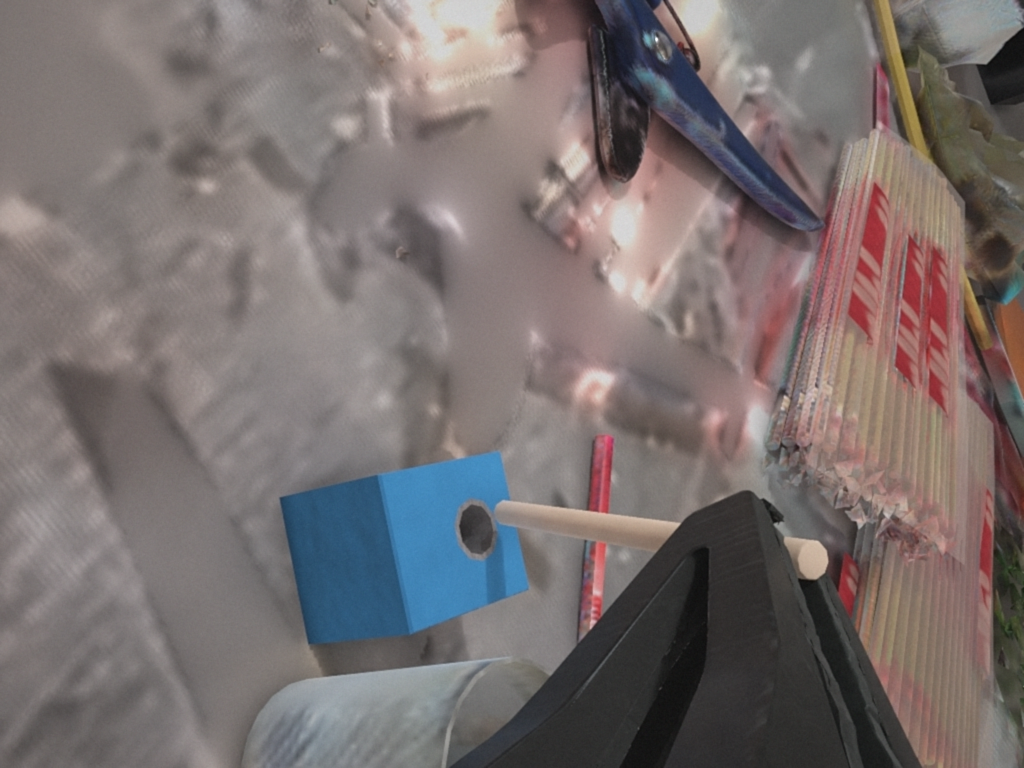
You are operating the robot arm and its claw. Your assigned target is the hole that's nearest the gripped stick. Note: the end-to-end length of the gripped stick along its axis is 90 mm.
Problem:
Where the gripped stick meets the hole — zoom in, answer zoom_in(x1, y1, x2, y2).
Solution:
zoom_in(340, 380, 620, 660)
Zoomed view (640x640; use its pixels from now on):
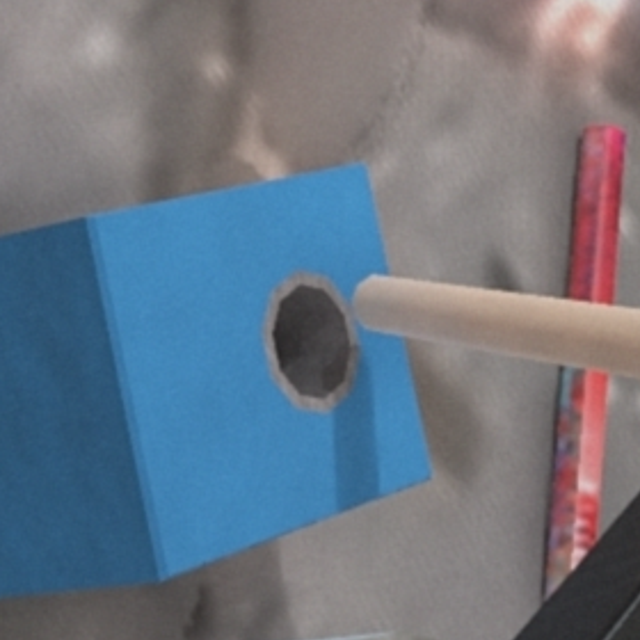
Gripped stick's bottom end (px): (375, 302)
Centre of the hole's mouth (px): (312, 341)
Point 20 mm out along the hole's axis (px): (496, 309)
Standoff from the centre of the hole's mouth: 0.5 cm
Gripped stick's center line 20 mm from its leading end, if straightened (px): (564, 268)
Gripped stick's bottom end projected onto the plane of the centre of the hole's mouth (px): (328, 311)
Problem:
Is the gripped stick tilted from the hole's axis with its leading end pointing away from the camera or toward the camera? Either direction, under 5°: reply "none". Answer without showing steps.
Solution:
Away
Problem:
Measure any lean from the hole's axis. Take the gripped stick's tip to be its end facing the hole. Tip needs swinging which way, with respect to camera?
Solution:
Toward the camera.
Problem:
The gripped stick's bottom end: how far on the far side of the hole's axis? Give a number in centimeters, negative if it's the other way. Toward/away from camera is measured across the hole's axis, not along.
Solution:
+0.3
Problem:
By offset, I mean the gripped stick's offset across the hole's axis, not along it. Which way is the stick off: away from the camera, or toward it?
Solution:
away
